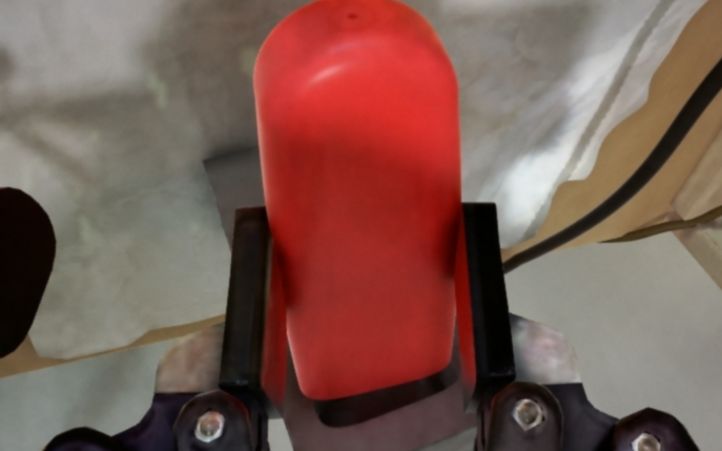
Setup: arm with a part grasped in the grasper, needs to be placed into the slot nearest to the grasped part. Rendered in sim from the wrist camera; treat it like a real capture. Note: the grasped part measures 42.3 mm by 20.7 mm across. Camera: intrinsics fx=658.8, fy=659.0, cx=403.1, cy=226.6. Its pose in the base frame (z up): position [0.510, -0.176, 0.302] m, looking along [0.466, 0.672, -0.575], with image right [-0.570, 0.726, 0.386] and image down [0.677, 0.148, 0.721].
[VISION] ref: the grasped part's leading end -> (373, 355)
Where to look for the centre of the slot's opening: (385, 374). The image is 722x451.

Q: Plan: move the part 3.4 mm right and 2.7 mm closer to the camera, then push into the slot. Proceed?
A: Not yet. Roll the part 7.7° counterclockwise, as seen from its tail end. Then make that move, and guide it straight in.

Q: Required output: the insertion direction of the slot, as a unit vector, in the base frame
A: [0.80, 0.60, 0.00]

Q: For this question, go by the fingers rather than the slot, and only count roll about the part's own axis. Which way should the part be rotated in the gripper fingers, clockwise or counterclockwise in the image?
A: Clockwise

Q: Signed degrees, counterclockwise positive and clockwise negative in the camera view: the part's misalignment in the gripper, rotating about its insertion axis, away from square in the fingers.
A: 12.4°

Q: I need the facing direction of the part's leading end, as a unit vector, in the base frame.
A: [0.79, 0.61, 0.02]

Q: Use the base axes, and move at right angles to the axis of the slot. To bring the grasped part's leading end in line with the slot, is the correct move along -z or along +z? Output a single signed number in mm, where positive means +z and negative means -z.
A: 3.7

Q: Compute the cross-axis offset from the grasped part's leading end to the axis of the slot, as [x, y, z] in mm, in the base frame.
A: [-1.3, 1.8, 3.7]

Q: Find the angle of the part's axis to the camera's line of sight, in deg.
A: 29.1°

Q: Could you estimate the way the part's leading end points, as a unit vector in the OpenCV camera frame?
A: [0.00, 0.64, 0.77]

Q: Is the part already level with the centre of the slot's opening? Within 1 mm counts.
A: no

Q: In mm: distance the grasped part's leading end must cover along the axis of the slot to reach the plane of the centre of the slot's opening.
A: 6.2 mm

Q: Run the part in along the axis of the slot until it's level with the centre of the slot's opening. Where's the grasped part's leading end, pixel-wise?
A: (373, 365)

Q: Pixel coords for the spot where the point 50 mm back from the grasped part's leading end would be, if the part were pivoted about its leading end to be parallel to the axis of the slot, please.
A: (368, 245)
